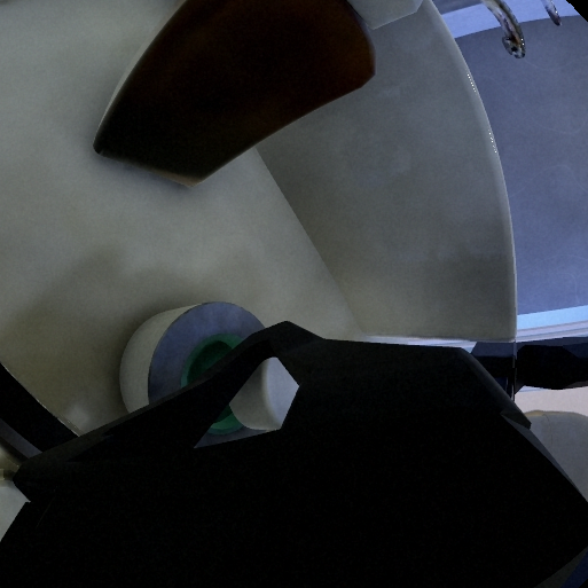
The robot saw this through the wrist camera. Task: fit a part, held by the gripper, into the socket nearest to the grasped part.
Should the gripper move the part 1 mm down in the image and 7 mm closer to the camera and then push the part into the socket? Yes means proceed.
No. Tilt the part's back end 9° down in the image and 6° closer to the camera, pivoting on its leading end. Then make that move, and push it straight in.

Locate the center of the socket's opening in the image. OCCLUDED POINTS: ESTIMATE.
[226, 384]

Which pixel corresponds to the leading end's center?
[256, 386]

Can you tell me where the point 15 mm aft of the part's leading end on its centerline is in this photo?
[292, 382]

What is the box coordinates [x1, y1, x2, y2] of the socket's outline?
[186, 338, 259, 429]

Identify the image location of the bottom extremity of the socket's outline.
[220, 429]

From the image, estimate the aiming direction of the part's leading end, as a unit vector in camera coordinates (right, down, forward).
[-0.82, 0.23, 0.52]

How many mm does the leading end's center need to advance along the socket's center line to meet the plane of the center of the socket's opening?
8 mm

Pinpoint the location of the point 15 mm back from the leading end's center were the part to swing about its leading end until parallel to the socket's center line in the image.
[289, 389]

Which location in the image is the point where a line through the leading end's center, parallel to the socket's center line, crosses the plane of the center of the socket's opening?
[240, 384]

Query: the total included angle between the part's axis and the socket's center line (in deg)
11°
